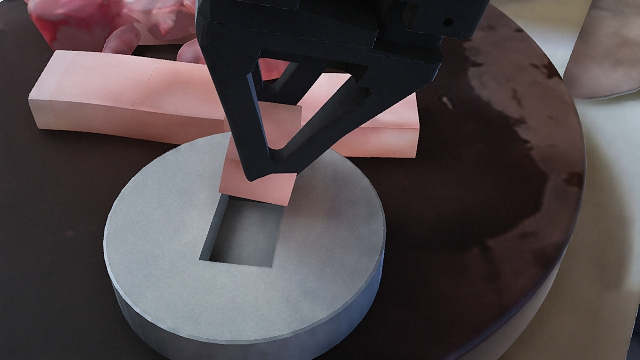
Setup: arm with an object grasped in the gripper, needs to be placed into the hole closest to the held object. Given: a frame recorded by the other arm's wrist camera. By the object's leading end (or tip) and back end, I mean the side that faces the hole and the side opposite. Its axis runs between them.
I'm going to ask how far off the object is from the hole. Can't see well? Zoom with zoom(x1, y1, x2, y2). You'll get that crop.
zoom(100, 50, 380, 330)
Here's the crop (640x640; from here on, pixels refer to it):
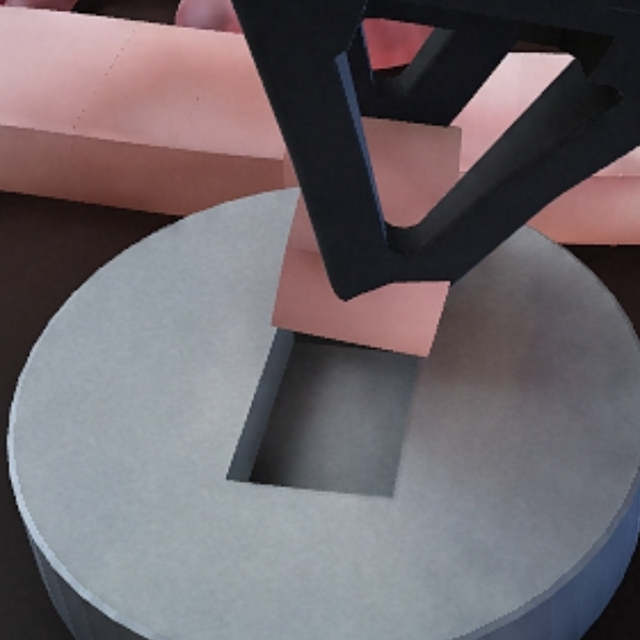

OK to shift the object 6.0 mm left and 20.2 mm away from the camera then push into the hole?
No. That move goes the wrong way. Tilt the object's back end 13.0° left, pivoting on its leading end. Roll it 4.2° clockwise, as seen from its back end. Move the object 6.0 mm left and 20.2 mm toward the camera. Then guide it straight in.

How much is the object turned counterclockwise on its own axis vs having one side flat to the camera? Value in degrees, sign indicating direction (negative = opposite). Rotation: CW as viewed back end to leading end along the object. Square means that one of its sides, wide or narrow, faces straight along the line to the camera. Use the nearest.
3.0

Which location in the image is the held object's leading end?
[361, 265]

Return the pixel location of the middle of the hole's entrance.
[334, 390]

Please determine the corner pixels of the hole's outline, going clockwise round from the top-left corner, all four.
[283, 295], [433, 309], [391, 498], [225, 480]

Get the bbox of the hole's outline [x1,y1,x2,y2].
[225, 295, 433, 498]

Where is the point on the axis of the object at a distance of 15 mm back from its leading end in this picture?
[378, 198]

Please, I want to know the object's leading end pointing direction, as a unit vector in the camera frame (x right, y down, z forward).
[-0.24, 0.70, 0.68]

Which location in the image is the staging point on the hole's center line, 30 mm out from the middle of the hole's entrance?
[321, 254]

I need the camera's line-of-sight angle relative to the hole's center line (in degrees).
41.7°

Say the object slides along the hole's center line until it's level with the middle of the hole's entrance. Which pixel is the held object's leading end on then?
[363, 298]

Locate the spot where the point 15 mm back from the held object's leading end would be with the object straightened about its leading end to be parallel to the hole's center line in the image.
[356, 197]

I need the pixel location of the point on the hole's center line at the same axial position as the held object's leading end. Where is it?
[331, 358]

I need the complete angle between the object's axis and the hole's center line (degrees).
13.0°
